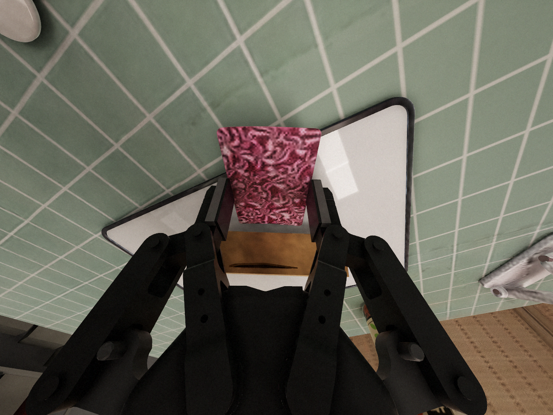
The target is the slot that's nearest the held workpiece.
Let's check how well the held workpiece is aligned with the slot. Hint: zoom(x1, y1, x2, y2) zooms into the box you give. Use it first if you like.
zoom(170, 100, 390, 320)
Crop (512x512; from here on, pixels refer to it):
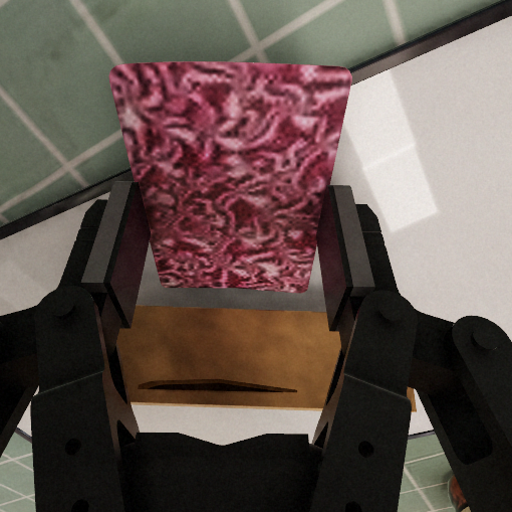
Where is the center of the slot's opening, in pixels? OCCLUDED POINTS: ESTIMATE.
(218, 384)
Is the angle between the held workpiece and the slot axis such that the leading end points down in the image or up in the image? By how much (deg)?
down, 18 degrees
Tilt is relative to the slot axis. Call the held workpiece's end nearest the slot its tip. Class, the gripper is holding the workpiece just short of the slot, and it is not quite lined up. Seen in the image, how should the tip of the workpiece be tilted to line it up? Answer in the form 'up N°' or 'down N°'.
up 18°
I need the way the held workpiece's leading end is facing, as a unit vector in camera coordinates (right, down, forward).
[-0.02, 0.67, 0.74]
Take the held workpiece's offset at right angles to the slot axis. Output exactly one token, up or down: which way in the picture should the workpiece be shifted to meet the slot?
down
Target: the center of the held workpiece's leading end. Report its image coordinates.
(234, 289)
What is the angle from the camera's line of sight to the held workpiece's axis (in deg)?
36 degrees
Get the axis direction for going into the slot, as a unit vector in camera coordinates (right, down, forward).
[-0.02, 0.40, 0.91]
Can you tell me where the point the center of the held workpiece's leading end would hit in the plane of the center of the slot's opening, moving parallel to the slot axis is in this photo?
(234, 294)
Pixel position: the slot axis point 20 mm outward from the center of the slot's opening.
(215, 379)
